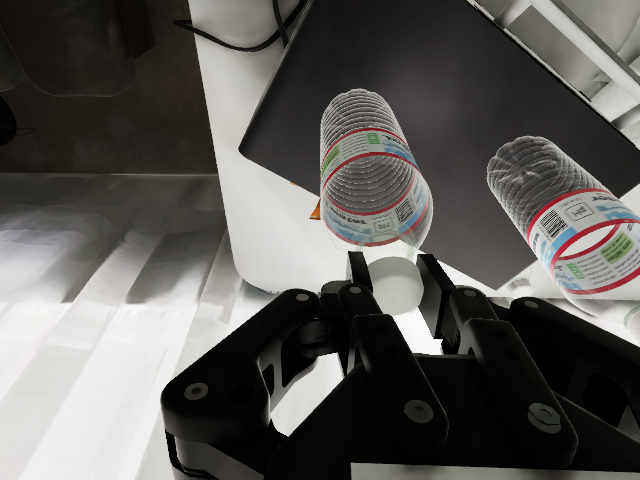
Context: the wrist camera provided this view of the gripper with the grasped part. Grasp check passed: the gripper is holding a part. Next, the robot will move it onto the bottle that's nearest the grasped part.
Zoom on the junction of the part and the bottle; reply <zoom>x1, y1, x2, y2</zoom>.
<zoom>320, 200, 450, 330</zoom>
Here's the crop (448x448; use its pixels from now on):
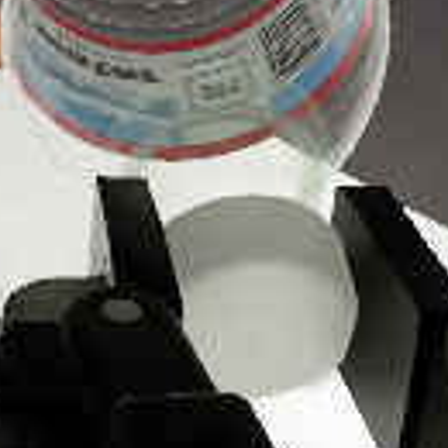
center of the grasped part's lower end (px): [240, 272]
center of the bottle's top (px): [222, 189]
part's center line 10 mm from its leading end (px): [251, 327]
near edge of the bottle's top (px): [206, 110]
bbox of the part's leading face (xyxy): [137, 194, 345, 343]
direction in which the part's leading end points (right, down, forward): [0.01, -0.61, 0.79]
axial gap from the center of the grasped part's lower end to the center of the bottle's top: 13.3 mm
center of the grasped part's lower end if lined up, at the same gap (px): [236, 254]
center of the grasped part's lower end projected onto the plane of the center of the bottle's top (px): [227, 207]

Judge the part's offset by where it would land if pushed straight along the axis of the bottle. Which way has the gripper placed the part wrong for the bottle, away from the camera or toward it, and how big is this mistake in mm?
Away from the camera, 3.5 mm.
